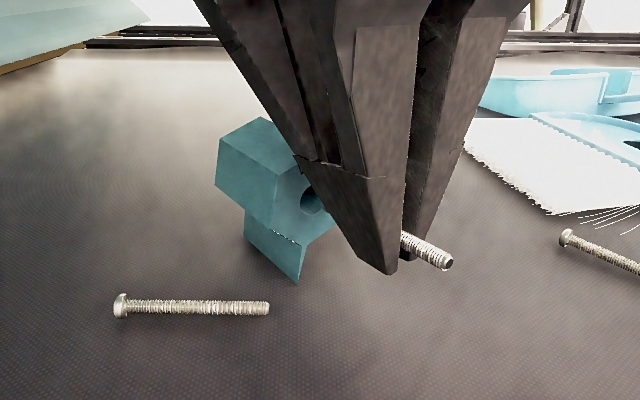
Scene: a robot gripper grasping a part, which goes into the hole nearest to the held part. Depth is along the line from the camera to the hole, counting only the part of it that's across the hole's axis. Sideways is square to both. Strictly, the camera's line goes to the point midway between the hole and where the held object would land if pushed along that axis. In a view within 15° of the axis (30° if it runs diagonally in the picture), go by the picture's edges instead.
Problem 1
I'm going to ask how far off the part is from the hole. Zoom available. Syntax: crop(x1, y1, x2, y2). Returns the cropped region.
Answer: crop(270, 140, 370, 240)
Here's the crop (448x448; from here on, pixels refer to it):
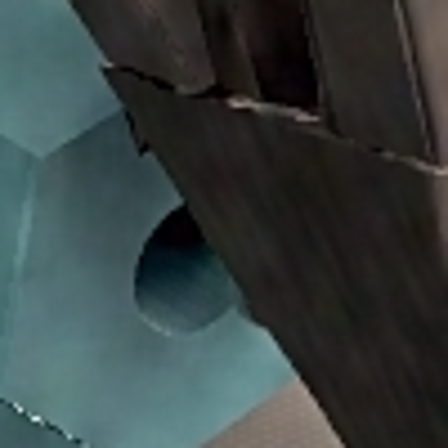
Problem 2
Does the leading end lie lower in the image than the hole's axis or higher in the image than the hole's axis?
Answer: Higher
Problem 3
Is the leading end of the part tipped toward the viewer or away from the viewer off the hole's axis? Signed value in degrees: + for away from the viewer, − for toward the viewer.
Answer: 2
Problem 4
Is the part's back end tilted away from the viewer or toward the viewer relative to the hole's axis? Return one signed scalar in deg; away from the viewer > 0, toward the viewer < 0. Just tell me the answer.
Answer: -2
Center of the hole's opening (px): [196, 265]
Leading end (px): [260, 266]
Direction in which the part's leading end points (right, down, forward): [-0.60, -0.33, 0.73]
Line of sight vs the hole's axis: 45°
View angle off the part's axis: 44°
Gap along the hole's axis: 5.0 mm
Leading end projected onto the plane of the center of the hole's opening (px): [213, 238]
